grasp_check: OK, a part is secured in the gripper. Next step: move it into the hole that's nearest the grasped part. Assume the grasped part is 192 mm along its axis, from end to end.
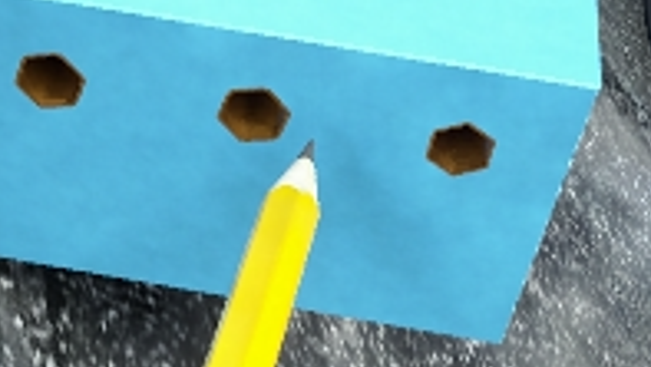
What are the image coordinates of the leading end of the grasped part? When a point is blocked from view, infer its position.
(311, 142)
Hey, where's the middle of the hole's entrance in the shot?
(253, 115)
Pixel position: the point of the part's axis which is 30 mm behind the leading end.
(264, 287)
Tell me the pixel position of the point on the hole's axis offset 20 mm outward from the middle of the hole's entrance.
(233, 220)
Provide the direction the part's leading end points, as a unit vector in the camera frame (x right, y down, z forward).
[0.25, -0.63, 0.74]
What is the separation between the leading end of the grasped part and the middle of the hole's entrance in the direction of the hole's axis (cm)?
0.65 cm
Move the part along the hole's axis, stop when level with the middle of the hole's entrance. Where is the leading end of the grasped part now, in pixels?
(316, 109)
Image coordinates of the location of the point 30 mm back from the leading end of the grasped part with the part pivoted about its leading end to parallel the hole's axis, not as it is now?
(285, 316)
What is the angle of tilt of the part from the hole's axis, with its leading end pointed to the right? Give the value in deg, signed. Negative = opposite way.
6
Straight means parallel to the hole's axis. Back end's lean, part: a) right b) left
b
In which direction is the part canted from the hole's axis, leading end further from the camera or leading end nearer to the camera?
Further
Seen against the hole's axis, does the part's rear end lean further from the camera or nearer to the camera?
Nearer
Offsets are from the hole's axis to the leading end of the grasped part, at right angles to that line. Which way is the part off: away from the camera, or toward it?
toward
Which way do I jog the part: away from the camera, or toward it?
away
